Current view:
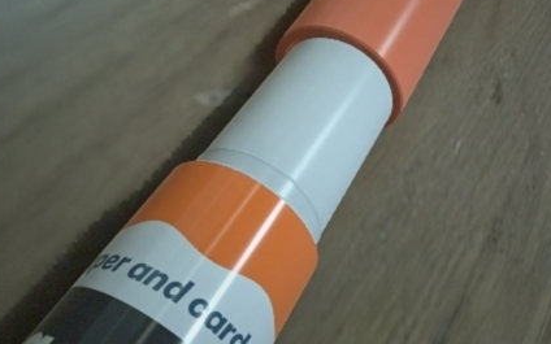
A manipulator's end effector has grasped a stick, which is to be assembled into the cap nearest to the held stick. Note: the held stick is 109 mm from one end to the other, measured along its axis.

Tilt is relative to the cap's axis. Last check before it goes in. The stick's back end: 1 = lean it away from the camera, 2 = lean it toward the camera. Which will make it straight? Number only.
1
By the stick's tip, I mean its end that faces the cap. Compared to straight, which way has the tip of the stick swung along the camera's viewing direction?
Away from the camera
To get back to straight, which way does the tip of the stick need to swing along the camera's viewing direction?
Toward the camera
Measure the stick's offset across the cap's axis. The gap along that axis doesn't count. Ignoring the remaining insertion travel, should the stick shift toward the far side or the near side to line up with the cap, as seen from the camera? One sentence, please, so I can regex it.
It should shift toward the far side.
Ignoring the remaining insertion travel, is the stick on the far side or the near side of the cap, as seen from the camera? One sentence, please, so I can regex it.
It is on the near side.
